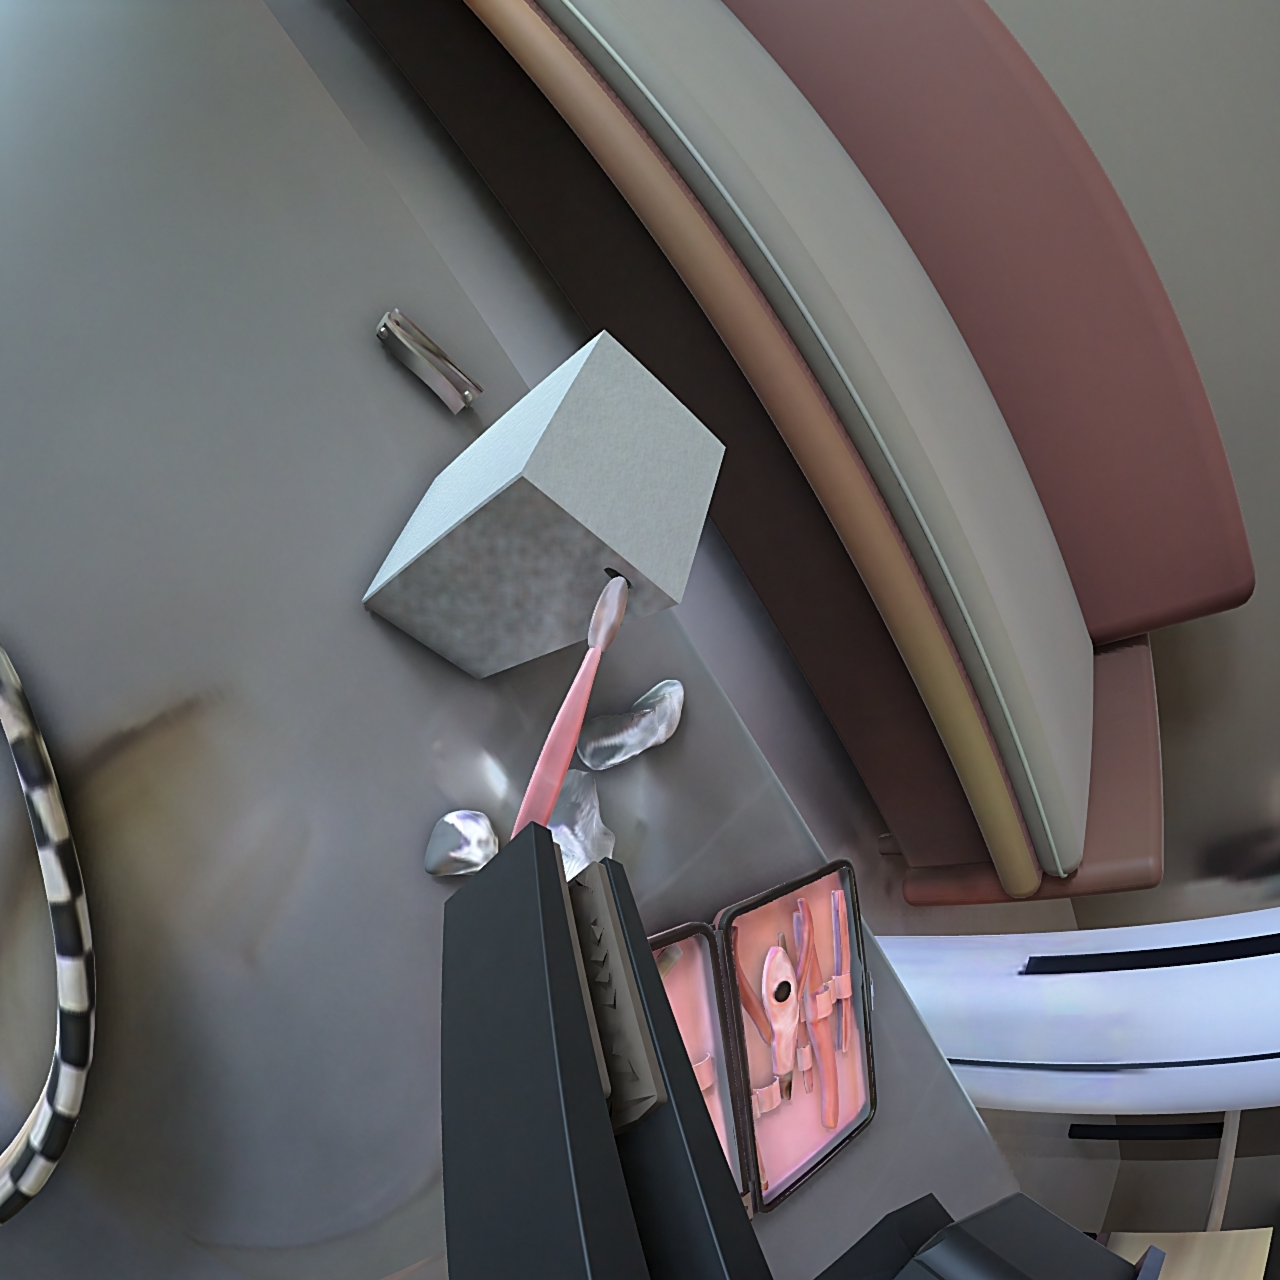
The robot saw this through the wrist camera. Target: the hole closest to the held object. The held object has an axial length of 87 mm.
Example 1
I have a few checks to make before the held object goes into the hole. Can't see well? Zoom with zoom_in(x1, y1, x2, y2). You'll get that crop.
zoom_in(550, 550, 710, 710)
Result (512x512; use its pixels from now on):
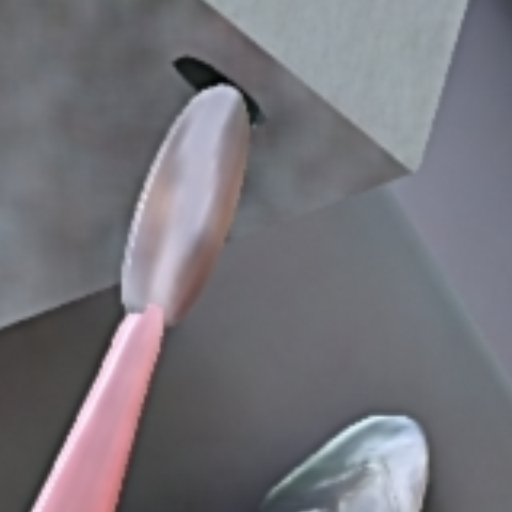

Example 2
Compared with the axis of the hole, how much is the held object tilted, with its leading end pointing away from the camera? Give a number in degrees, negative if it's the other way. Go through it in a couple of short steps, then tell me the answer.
Leading end at [229, 92]
20 mm back along its center line: [126, 372]
If it were straight, that would be at [135, 351]
The difference has a component of 28.1 px farther from the camera
At about 7.67 px/mm, that's 28.1 / 7.67 = 3.7 mm
Its rear end leans asin(3.7 / 20) = 11° that way, so its leading end points closer to the camera
So: -11

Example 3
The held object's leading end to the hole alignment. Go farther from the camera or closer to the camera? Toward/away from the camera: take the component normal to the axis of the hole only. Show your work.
Leading end at [229, 92], hole at [221, 91]
Gap along the axis ≈ 1.3 mm
Pushed straight in, it lands at [234, 77]
Its miss has a component of 18.5 px closer to the camera
Scale that way ≈ 8.9 px/mm
Offset = 18.5 / 8.9 = 2.1 mm
So: Farther

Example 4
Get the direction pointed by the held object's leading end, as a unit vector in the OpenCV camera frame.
[0.30, -0.89, 0.35]

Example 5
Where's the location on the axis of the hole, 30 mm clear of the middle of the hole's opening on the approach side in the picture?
[77, 488]
